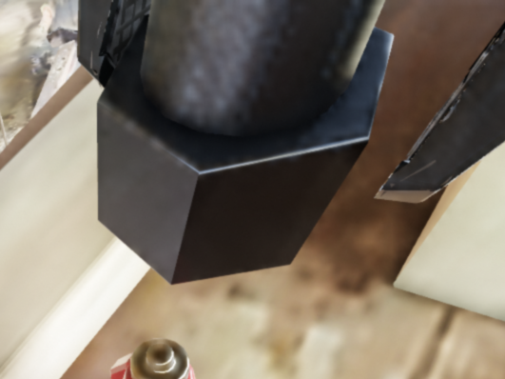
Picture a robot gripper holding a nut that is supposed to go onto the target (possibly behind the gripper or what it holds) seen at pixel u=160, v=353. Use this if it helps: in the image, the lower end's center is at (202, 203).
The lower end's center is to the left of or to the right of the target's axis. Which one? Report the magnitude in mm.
Right, 4 mm
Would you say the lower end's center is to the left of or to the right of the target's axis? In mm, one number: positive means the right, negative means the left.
4
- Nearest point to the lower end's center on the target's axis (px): (166, 212)
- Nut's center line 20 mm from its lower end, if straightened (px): (228, 6)
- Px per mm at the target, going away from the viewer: 4.7
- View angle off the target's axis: 31°
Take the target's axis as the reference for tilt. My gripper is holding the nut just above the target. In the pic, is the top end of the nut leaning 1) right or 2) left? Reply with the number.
1
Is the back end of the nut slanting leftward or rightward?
It slants rightward.
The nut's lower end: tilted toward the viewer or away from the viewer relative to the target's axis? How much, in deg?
Away, 5°
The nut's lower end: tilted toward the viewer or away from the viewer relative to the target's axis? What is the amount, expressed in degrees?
Away, 5°
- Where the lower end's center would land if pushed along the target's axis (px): (183, 348)
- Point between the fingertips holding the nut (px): (203, 111)
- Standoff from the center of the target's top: 33 mm
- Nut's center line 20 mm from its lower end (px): (255, 14)
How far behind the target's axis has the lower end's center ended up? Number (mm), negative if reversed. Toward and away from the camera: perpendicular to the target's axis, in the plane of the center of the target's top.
1
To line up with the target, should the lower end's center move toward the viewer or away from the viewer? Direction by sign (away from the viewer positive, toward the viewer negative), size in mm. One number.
-1
